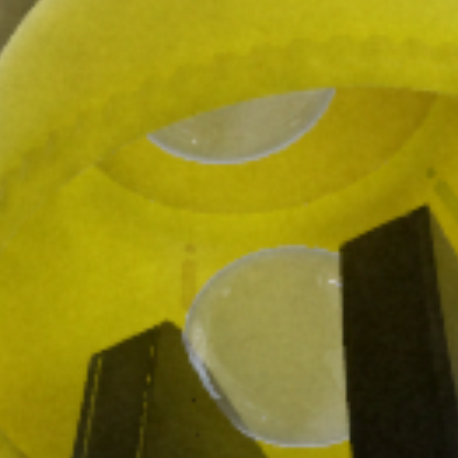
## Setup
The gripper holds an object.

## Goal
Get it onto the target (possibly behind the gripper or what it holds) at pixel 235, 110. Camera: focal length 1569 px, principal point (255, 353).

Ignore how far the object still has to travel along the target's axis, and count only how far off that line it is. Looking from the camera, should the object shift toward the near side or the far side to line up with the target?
Near side
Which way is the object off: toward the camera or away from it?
Away from the camera, 8.4 mm.
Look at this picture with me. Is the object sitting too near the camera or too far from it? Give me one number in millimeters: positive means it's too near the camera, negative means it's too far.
-8.4 mm
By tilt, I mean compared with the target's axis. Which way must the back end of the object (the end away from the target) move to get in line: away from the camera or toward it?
Away from the camera
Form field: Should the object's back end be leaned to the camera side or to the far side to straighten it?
The back end should be leaned 12° to the far side.
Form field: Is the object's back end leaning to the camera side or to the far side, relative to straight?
The back end leans 12° to the camera side.
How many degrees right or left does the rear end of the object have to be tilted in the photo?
3° right.
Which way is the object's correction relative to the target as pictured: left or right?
Left
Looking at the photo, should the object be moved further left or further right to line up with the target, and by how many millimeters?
Further left, 1.5 mm
